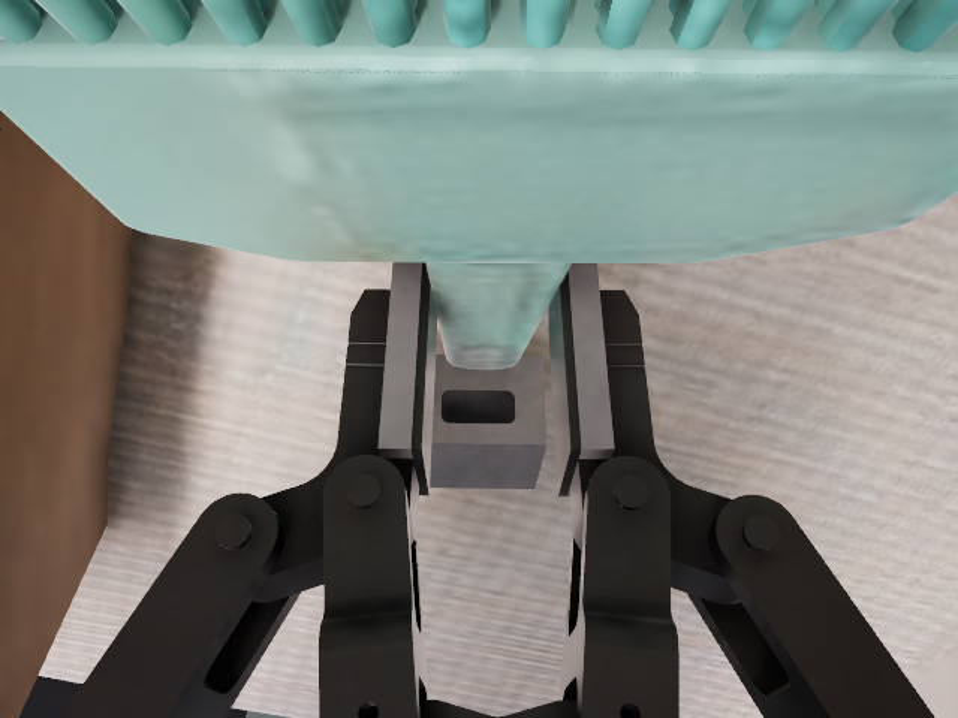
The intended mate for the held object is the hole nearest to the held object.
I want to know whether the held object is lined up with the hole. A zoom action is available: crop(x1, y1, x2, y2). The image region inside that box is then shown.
crop(280, 130, 640, 490)
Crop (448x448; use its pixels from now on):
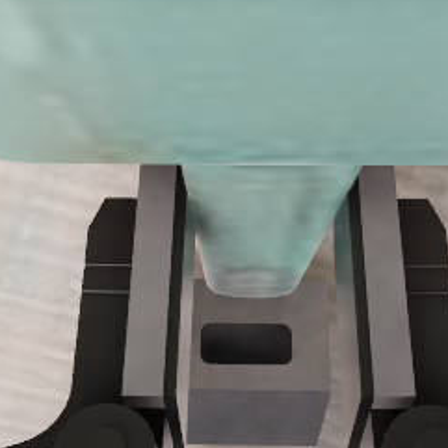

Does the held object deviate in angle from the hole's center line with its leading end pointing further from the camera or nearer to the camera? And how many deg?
Further, 16°

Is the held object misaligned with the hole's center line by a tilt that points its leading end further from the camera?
Yes
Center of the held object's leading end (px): x=251, y=277
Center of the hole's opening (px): x=246, y=343
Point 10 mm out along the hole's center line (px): x=247, y=324
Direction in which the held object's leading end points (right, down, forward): [-0.03, 0.22, 0.97]
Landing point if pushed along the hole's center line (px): x=246, y=343
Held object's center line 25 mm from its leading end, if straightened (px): x=257, y=209
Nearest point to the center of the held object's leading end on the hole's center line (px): x=251, y=277
